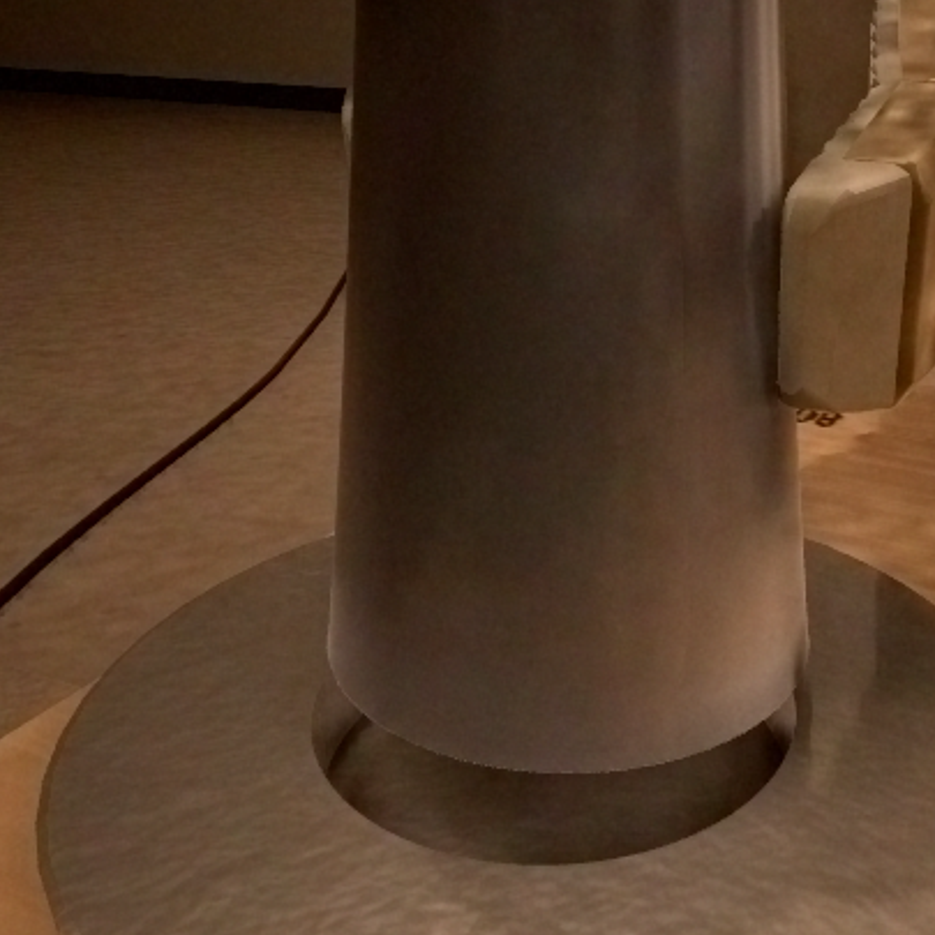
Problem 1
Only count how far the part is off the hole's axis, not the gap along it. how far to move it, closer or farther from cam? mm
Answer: closer, 3.4 mm
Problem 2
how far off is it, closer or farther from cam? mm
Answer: farther, 3.4 mm
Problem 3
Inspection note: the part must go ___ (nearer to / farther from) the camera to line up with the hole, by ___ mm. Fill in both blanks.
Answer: Nearer to, 3.4 mm
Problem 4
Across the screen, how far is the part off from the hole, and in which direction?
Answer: 2.5 mm to the right
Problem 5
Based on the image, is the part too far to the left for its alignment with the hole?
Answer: No
